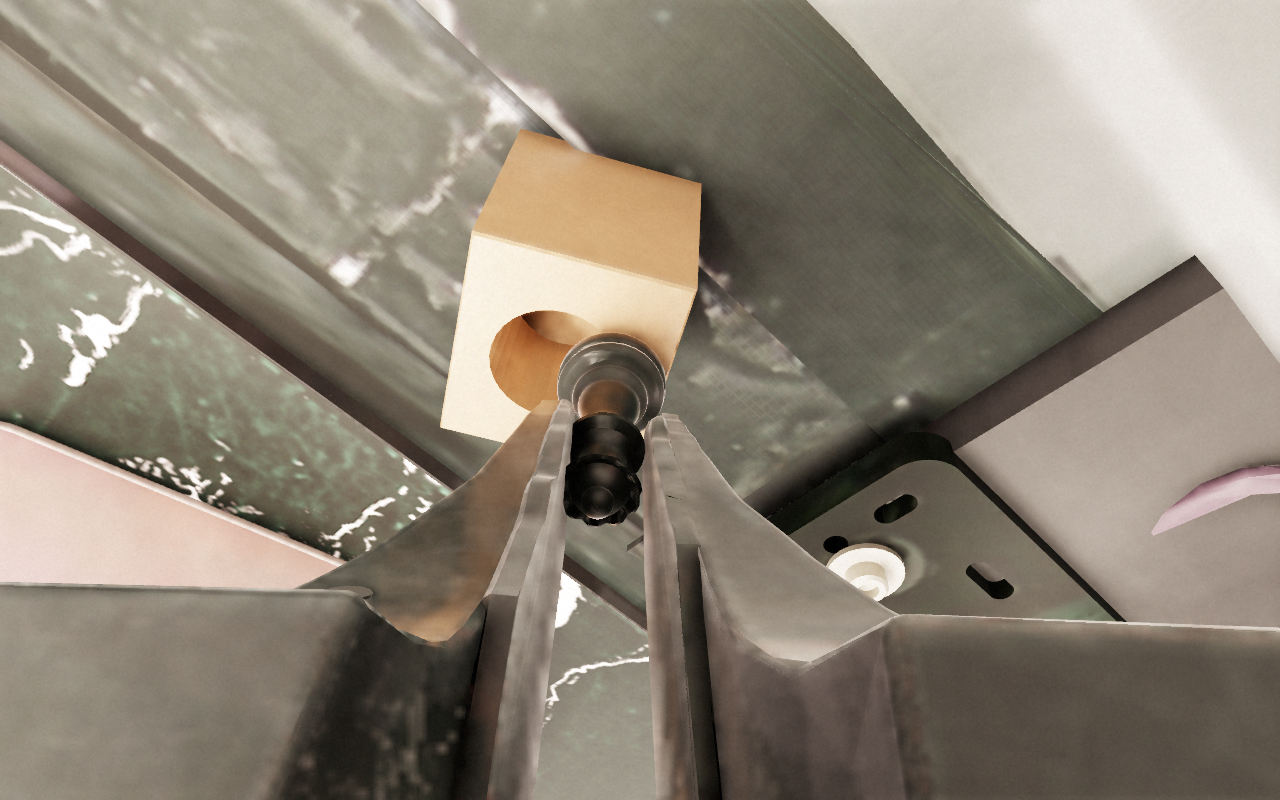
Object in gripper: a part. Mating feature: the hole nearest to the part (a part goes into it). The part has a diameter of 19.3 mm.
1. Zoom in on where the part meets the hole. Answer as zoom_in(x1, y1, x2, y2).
zoom_in(390, 150, 830, 590)
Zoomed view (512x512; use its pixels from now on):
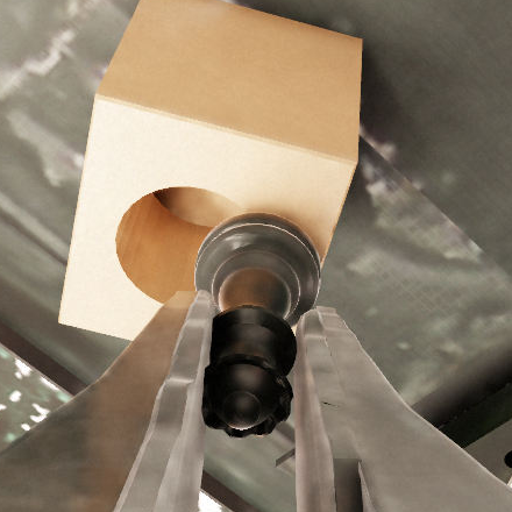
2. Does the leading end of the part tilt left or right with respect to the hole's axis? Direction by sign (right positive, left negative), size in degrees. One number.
0
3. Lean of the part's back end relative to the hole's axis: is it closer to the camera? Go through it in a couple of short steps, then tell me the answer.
Leading end at [258, 268]
30 mm back along its center line: [246, 369]
If it were straight, that would be at [237, 399]
The difference has a component of 28.8 px closer to the camera
At about 5.74 px/mm, that's 28.8 / 5.74 = 5.0 mm
Its back end leans asin(5.0 / 30) = 10° that way, so its leading end points farther from the camera
Answer: yes
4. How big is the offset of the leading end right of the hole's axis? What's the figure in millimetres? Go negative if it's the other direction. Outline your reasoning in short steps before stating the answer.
Leading end at [258, 268], hole at [190, 251]
Gap along the axis ≈ 2.7 mm
Pushed straight in, it lands at [260, 258]
Its miss has a component of 70.2 px right
Scale that way ≈ 6.42 px/mm
Offset = 70.2 / 6.42 = 10.9 mm
Answer: +10.9
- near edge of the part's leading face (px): [271, 212]
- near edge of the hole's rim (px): [201, 188]
